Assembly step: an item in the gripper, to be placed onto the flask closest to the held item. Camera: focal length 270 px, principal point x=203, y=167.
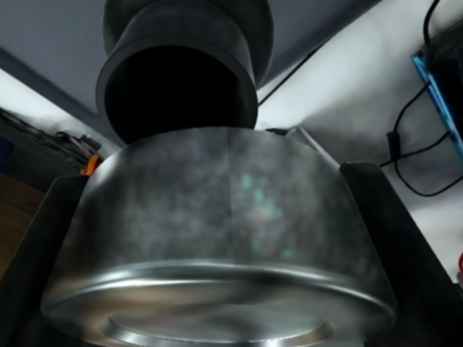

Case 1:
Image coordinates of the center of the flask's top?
x=177, y=116
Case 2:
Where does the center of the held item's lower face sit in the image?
x=214, y=221
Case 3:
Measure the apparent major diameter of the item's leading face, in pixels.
264
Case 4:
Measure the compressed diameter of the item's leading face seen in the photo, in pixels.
144
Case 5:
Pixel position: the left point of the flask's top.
x=95, y=109
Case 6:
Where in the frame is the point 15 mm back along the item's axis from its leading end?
x=215, y=289
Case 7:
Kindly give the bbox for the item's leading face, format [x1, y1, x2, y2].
[84, 125, 349, 269]
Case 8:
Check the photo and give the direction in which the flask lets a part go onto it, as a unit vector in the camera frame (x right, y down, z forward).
[0.03, -0.73, 0.68]
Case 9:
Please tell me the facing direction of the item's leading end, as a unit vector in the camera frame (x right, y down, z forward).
[0.02, -0.75, 0.66]
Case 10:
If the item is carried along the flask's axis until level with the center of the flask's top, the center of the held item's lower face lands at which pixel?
x=215, y=127
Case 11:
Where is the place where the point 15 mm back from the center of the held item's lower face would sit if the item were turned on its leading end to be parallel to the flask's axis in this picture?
x=214, y=289
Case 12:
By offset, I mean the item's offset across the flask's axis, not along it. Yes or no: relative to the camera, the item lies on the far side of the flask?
Yes
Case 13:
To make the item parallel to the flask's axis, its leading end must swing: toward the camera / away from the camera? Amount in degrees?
1 deg away
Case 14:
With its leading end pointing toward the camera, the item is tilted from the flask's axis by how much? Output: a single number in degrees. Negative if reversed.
1
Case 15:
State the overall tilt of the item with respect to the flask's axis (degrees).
2
